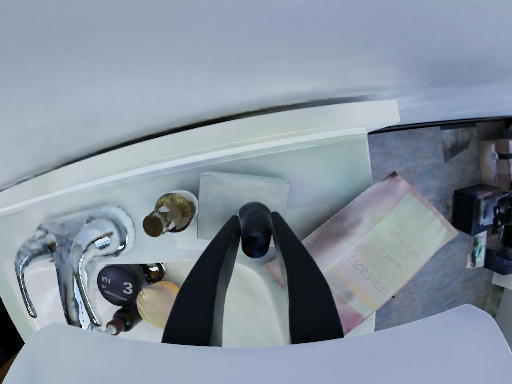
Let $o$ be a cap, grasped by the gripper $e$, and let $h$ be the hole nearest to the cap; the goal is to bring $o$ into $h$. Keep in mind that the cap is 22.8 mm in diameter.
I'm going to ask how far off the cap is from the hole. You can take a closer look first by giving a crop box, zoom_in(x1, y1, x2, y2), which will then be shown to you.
zoom_in(210, 180, 310, 280)
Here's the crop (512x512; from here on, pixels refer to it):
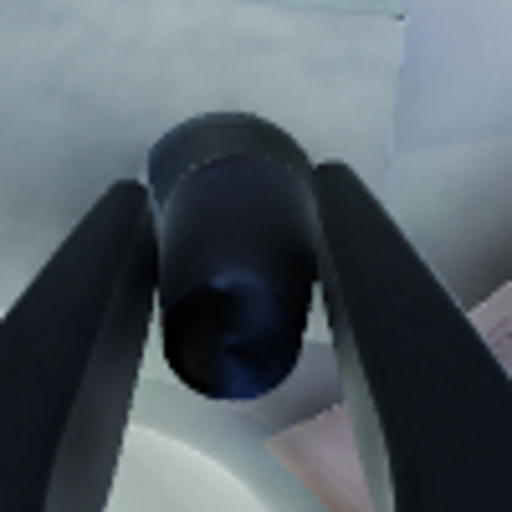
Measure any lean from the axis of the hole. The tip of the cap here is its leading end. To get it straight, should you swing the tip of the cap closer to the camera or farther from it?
farther
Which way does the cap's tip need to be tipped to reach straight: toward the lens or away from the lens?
Away from the lens, by 7°.
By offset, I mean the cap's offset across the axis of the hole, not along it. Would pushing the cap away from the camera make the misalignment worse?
Yes
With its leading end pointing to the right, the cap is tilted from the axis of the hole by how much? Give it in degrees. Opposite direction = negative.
0
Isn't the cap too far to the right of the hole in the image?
Yes
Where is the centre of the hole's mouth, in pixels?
(227, 202)
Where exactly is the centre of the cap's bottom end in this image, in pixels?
(240, 226)
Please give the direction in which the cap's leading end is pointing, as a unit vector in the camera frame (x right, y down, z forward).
[0.04, -0.27, 0.96]
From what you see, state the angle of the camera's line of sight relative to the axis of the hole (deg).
15 deg
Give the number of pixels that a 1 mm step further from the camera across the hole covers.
6.6
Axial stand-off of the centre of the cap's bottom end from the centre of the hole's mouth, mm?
Can't tell exactly from this far: roughly 0 to 10 mm. A closer look would help.
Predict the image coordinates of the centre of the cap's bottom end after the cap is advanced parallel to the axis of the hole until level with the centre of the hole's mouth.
(241, 216)
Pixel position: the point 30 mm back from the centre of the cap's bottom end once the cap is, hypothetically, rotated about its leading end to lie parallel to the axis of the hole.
(236, 297)
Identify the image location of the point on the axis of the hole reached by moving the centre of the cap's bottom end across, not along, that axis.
(226, 212)
